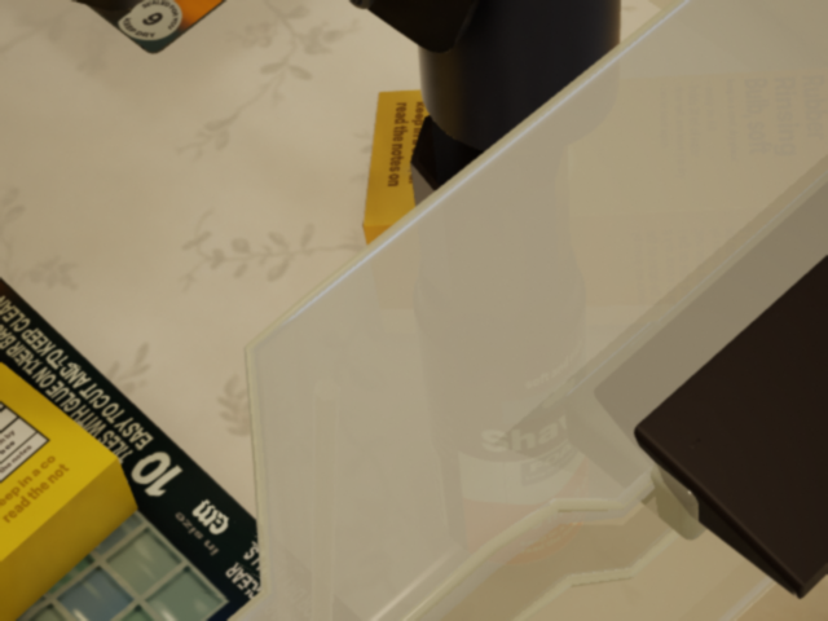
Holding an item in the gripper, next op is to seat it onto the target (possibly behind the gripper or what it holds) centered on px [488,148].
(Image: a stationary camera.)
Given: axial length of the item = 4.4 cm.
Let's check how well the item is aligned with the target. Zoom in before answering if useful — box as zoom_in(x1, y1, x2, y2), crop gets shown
zoom_in(290, 0, 710, 420)
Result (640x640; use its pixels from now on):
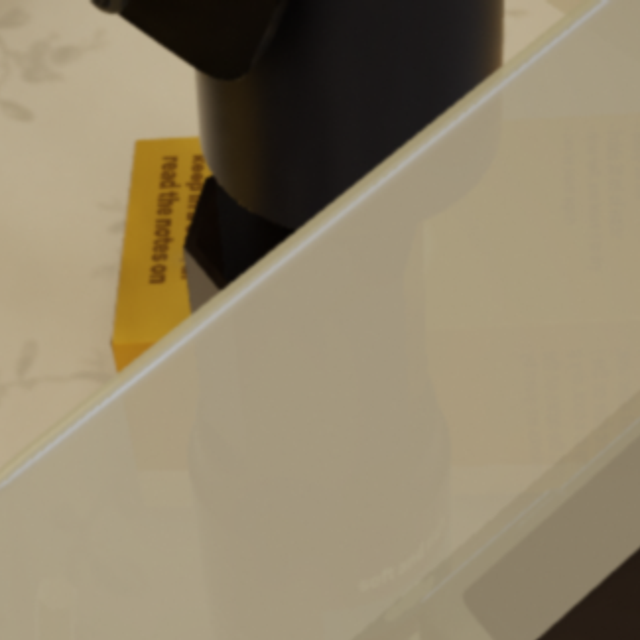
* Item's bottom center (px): (349, 125)
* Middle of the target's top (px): (301, 226)
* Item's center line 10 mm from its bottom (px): (348, 62)
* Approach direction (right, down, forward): [0.07, 0.61, 0.79]
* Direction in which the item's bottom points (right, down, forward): [0.06, 0.62, 0.79]
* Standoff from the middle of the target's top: 19 mm
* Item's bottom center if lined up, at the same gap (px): (294, 112)
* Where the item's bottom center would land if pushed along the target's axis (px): (355, 238)
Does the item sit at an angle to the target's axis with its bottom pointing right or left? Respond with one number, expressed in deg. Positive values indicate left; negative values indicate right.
1
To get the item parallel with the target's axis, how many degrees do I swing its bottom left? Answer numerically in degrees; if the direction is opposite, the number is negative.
-1
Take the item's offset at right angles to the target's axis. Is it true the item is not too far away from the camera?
Yes
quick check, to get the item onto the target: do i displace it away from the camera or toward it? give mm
away from the camera, 3 mm
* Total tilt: 1°
